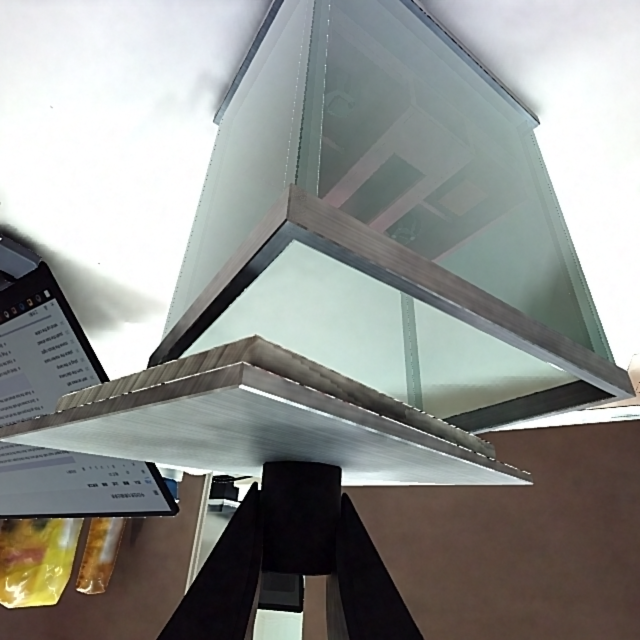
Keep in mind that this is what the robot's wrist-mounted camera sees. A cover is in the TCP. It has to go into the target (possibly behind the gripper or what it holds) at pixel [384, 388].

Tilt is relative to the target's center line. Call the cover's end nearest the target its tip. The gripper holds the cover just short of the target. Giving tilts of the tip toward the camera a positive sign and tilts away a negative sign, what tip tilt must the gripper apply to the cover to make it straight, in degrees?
-5°

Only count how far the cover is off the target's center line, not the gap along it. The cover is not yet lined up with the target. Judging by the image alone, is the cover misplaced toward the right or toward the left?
Toward the left

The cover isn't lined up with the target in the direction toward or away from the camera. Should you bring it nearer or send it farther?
Farther

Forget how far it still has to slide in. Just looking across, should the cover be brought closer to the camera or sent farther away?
farther away
